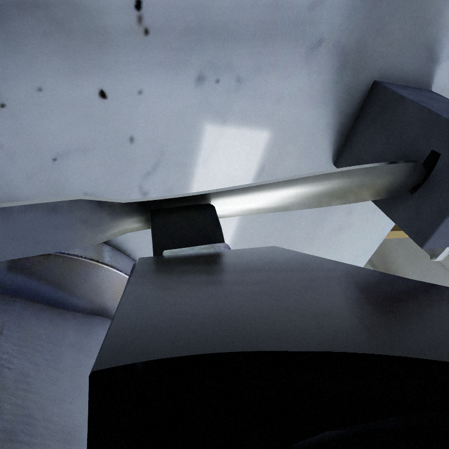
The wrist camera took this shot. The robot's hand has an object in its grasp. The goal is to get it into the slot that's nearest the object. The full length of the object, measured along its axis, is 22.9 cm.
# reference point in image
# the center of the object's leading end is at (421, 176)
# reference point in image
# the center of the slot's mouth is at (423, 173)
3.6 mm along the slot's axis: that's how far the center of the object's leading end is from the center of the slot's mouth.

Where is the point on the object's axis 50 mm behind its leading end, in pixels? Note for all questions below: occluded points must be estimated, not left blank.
(316, 191)
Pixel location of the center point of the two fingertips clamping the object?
(182, 218)
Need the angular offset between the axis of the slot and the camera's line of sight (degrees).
37°
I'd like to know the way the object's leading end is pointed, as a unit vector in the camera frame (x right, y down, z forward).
[0.95, -0.15, 0.27]
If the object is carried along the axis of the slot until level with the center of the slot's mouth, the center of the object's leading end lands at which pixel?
(427, 176)
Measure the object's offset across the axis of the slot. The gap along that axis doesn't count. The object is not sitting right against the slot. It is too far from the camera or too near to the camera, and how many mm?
Too near to the camera, by 2 mm.
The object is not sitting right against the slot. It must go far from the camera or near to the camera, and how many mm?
Far from the camera, by 2 mm.
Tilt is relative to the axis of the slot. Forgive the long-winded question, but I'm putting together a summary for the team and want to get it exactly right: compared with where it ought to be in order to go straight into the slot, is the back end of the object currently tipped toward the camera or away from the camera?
Away
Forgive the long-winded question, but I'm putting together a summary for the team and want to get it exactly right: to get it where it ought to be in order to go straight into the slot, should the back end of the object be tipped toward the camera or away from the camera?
Toward
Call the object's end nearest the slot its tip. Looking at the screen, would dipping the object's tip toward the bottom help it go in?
Yes
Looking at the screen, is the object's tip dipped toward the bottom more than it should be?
No
